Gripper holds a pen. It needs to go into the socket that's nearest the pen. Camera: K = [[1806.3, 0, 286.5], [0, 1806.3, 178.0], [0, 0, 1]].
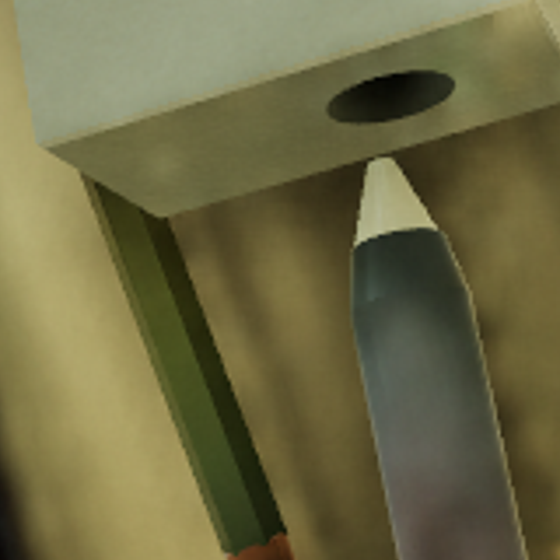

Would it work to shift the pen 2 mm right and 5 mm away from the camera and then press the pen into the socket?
No. That move goes the wrong way. Move the pen 2 mm right and 5 mm toward the camera. Then push it straight in.

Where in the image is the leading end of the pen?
(380, 161)

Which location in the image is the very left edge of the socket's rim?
(325, 112)

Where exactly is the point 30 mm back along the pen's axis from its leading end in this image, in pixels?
(445, 476)

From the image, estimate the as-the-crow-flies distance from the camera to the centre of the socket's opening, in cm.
16.6 cm

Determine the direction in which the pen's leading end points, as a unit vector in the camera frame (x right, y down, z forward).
[-0.18, -0.94, 0.30]

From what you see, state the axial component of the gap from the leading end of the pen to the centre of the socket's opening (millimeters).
4 mm

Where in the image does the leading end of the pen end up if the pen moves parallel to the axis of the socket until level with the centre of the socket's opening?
(371, 122)

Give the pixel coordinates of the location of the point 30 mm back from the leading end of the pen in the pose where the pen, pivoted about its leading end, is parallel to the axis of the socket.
(448, 475)

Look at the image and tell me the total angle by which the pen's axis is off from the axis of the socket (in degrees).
1 degree
